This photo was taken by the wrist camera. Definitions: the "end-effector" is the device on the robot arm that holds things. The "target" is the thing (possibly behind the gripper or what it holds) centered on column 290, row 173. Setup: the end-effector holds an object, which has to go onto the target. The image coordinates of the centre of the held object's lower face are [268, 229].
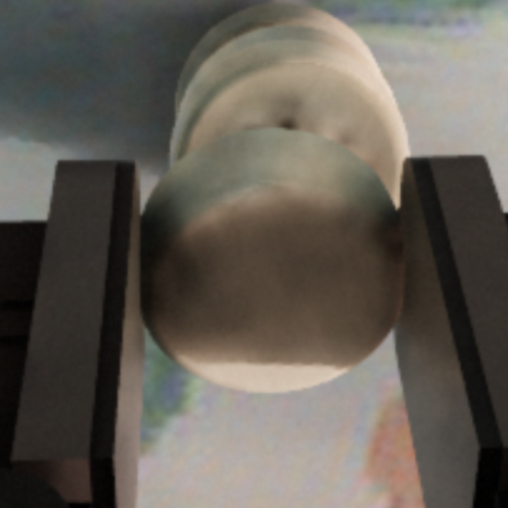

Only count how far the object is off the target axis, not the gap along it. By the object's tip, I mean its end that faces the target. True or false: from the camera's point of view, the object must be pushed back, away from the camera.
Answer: False
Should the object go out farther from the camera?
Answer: No
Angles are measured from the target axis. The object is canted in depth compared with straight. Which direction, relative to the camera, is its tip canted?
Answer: Toward the camera
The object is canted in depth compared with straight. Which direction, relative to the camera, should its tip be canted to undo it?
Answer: Away from the camera
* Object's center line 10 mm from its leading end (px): [273, 298]
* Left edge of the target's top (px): [171, 178]
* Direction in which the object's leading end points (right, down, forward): [-0.09, -0.53, 0.84]
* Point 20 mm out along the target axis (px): [295, 237]
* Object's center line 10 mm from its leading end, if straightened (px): [268, 265]
